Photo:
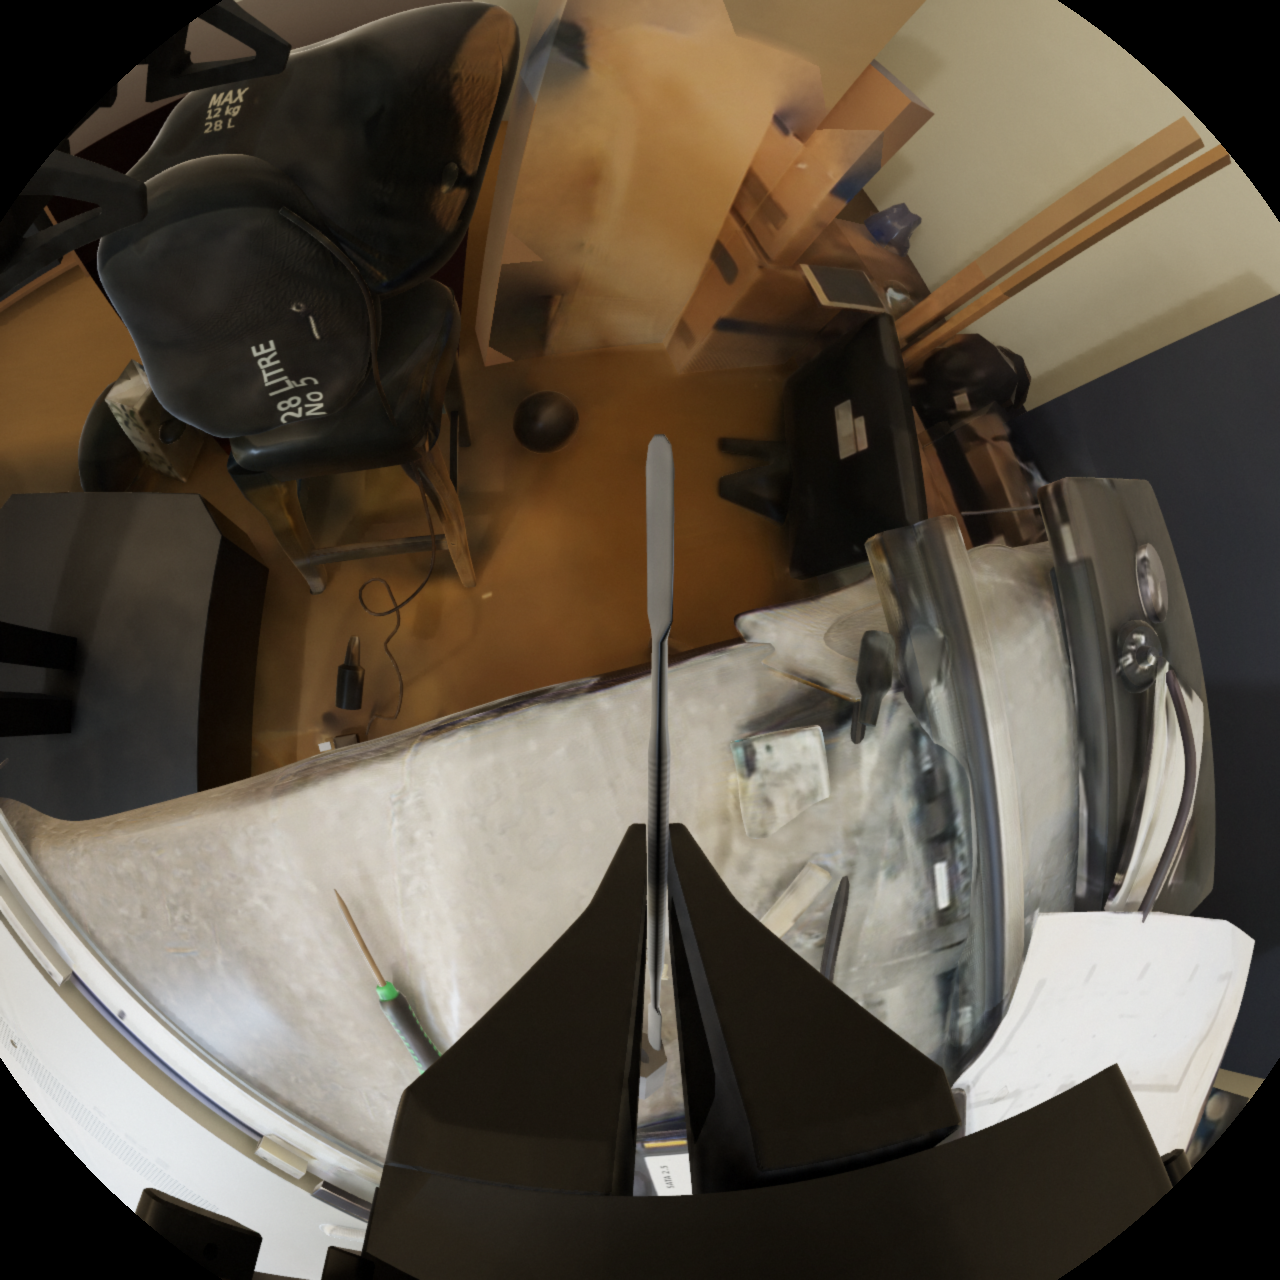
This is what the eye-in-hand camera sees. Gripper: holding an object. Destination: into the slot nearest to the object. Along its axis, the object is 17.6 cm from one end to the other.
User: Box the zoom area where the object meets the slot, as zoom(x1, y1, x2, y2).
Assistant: zoom(590, 990, 690, 1090)
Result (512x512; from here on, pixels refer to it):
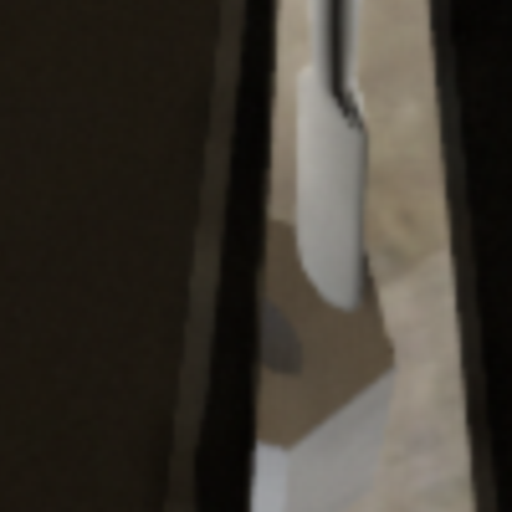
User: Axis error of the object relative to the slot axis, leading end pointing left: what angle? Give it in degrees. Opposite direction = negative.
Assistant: -1
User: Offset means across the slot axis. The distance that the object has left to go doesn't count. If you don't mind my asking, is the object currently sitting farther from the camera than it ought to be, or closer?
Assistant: farther
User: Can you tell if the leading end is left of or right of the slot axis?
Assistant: Right
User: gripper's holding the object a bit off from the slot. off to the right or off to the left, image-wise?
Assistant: to the right
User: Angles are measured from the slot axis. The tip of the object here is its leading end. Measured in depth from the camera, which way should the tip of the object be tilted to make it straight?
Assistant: Away from the camera
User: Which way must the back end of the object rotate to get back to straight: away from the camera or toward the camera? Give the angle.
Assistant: Toward the camera, 8°
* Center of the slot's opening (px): [258, 326]
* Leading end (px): [328, 296]
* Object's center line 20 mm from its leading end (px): [330, 167]
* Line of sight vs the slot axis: 16 degrees
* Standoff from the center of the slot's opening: 2 mm
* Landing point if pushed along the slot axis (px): [327, 305]
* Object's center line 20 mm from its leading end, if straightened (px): [337, 206]
